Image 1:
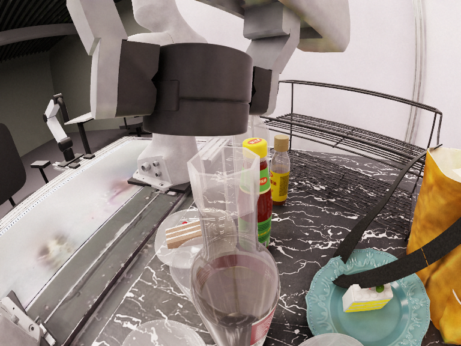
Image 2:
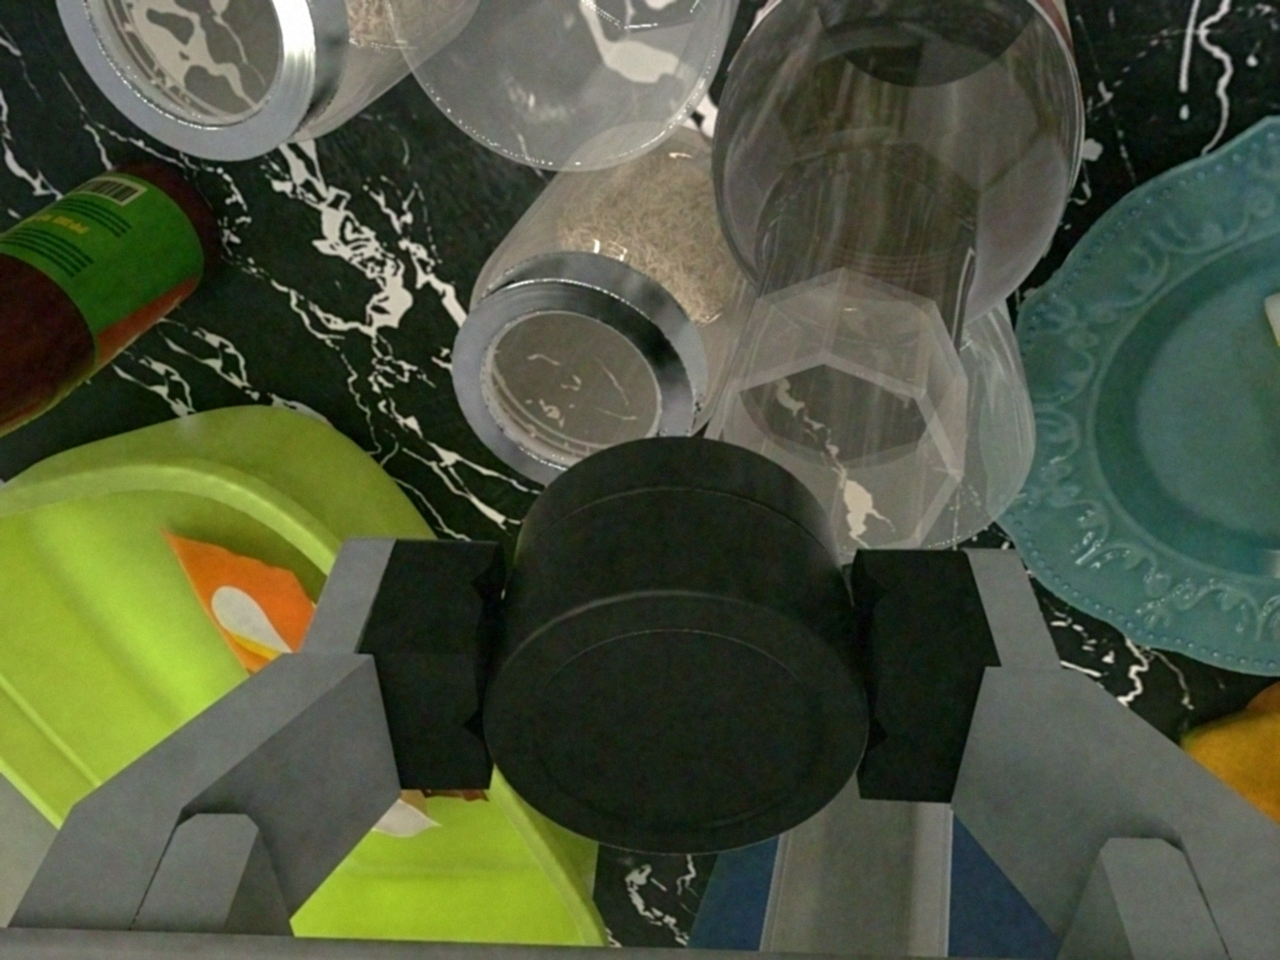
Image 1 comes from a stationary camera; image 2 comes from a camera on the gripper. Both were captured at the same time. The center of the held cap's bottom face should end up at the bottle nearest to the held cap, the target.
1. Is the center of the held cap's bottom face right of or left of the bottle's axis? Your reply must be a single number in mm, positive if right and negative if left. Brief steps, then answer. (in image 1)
Leading end at [195, 128], bottle at [223, 159]
Gap along the axis ≈ 16.7 mm
Pushed straight on, it lands at [201, 174]
Its miss has a component of 23.5 px left
Scale that way ≈ 2.67 px/mm
Offset = 23.5 / 2.67 = 8.8 mm
Answer: -8.8
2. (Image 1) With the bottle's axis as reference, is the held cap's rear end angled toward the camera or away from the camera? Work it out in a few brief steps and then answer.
If it were straight, the held cap would be seen about 74° from end-on
It's seen about 83° from end-on
Its rear end leans 83 - 74 = 9° away from the camera, so its leading end points toward the camera
Answer: away
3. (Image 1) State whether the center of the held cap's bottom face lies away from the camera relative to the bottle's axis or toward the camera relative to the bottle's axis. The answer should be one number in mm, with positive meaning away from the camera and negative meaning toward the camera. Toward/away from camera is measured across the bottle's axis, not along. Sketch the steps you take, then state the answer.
Image 1: leading end at [195, 128], bottle at [223, 159]
Image 2: leading end at [676, 567], bottle at [825, 466]
Let g be the gap along the axis, d the offset away from image 1's camera, and s the offset to the right in image 1
s ≈ -8.8 mm
In image 1 it looks 10.6 mm out along the axis: 0.91 g + 0.42 d + 0.03 s = 10.6
In image 2 it looks 13.2 mm out along the axis: 0.59 g - 0.69 d + 0.42 s = 13.2
Solving: g = 16.7 mm, d = -10.2 mm
Answer: -10.2
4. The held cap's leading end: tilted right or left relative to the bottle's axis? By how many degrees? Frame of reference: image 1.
9 degrees left
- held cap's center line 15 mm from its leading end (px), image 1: [197, 81]
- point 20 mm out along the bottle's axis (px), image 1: [219, 109]
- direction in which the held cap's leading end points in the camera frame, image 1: [-0.07, 0.94, 0.33]
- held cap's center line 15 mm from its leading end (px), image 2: [675, 671]
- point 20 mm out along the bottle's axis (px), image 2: [801, 586]
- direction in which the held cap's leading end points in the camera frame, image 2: [0.04, -0.57, 0.82]
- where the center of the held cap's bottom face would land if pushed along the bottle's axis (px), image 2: [708, 473]
